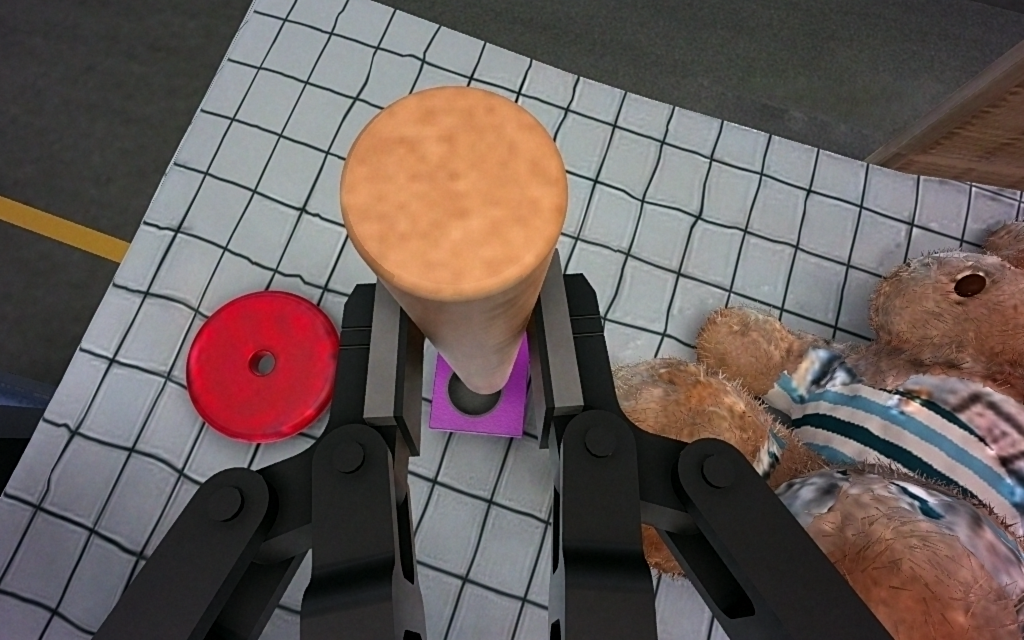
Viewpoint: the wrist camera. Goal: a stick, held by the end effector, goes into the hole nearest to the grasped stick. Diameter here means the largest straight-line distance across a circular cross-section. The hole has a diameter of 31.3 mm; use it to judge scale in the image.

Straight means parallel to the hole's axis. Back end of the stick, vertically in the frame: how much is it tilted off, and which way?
3°, down

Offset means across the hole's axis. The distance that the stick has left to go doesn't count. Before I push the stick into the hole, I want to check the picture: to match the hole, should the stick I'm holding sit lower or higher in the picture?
lower

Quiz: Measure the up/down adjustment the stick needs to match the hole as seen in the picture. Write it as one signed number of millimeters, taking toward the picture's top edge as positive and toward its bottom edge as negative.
-7.9 mm

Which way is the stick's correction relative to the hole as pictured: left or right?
Left

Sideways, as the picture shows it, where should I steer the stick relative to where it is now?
Further left
